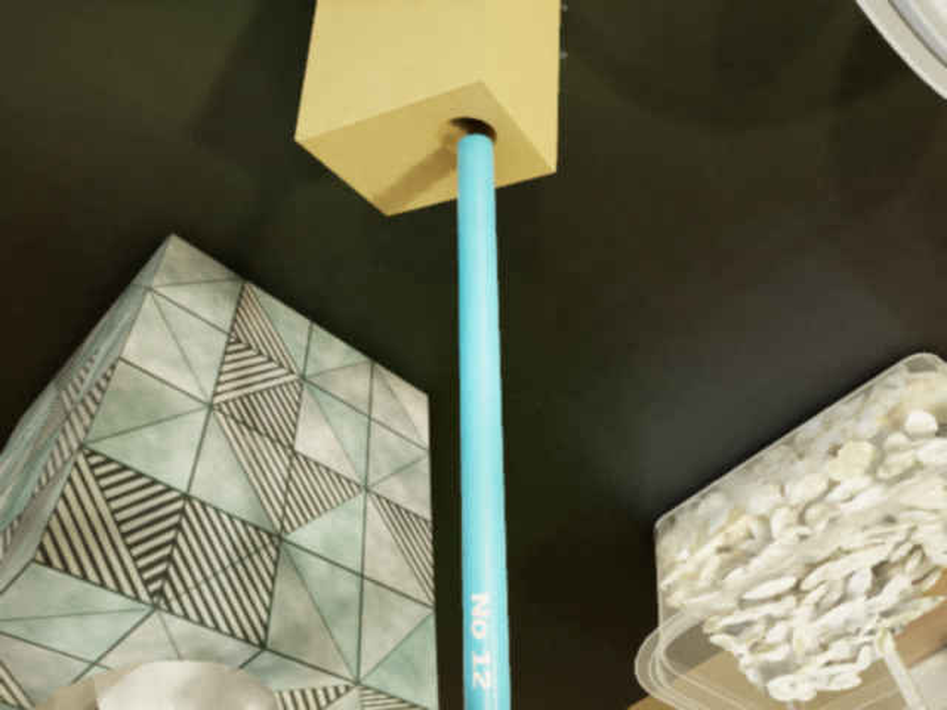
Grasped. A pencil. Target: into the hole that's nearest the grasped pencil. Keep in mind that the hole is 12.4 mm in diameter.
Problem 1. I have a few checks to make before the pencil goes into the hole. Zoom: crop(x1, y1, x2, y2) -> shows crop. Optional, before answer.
crop(360, 70, 570, 280)
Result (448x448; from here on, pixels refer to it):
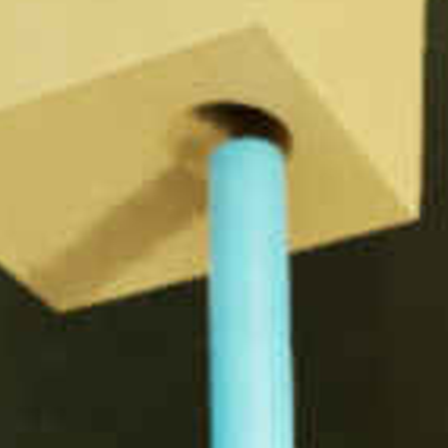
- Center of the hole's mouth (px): [228, 143]
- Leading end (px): [246, 155]
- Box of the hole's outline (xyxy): [163, 101, 293, 181]
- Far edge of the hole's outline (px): [226, 181]
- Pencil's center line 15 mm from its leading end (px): [249, 294]
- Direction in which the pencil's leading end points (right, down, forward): [-0.02, -0.94, 0.34]
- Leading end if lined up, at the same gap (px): [227, 155]
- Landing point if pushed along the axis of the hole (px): [246, 143]

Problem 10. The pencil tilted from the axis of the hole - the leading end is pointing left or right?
Left

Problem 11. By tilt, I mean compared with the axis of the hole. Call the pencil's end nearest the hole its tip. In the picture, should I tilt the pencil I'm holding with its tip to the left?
No

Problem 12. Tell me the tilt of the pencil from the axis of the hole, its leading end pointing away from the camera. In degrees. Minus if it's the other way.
-1
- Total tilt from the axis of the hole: 4°
